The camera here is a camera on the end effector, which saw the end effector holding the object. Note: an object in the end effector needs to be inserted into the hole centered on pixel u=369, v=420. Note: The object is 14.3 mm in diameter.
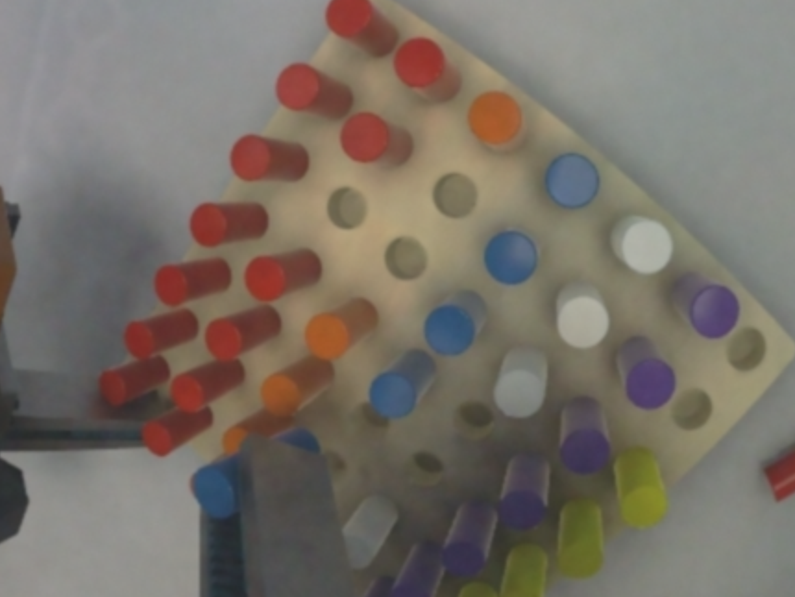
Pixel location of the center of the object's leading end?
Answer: (301, 448)
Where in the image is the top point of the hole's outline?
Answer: (370, 402)
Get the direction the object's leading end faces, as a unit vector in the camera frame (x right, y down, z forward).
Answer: [0.51, -0.05, 0.86]
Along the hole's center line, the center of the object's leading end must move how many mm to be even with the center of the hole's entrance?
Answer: 36 mm
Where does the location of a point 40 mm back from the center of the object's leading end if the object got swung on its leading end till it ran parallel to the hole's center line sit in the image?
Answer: (234, 509)
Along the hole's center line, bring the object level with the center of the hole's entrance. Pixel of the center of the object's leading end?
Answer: (344, 409)
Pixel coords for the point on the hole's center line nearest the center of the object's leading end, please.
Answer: (331, 462)
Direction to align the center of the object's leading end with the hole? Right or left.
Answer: Right
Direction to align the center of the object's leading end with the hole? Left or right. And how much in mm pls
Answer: Right, 10 mm
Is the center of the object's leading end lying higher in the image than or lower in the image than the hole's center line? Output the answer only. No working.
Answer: Higher
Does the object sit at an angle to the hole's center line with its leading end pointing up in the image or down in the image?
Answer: Down
